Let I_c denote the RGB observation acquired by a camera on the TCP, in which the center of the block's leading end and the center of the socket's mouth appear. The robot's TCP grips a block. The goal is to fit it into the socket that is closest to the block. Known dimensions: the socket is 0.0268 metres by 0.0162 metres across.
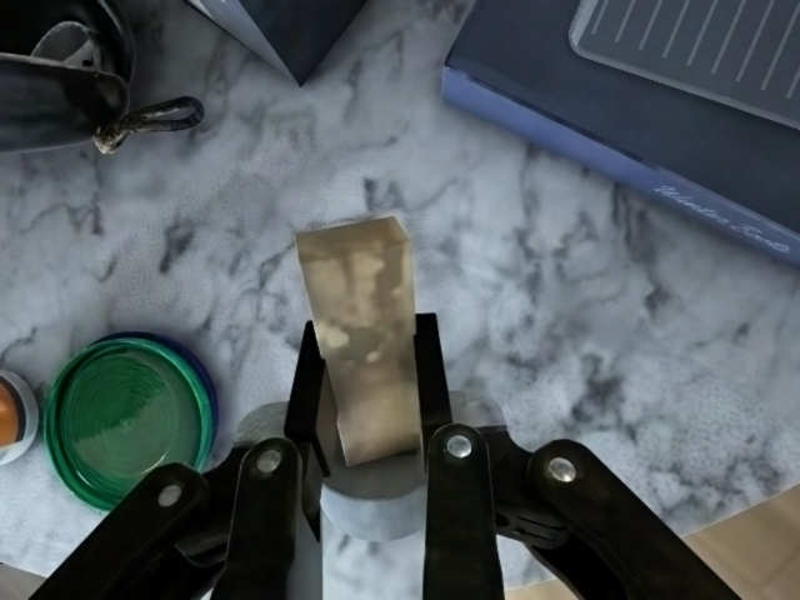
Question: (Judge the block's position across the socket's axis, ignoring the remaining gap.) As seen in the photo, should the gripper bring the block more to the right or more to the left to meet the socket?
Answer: It should bring it more to the left.
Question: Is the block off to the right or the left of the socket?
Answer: It's off to the right.
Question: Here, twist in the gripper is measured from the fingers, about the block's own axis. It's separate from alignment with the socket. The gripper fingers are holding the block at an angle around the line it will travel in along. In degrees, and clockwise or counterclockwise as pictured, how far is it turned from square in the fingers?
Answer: 14 degrees, counterclockwise
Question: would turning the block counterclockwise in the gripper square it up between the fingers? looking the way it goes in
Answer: no
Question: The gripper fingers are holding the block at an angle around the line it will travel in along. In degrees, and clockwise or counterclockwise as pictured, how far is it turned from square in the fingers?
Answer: 14 degrees, counterclockwise
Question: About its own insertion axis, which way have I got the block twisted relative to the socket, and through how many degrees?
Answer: Counterclockwise, through 19 degrees.
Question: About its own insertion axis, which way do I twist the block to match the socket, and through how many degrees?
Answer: Clockwise, through 19 degrees.
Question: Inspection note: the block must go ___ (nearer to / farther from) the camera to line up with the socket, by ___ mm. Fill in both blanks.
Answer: Farther from, 2.9 mm
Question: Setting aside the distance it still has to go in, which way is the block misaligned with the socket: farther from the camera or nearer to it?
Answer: Nearer
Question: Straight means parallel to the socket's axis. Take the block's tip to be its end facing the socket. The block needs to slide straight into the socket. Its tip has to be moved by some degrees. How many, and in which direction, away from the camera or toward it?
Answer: 5 degrees, toward the camera.
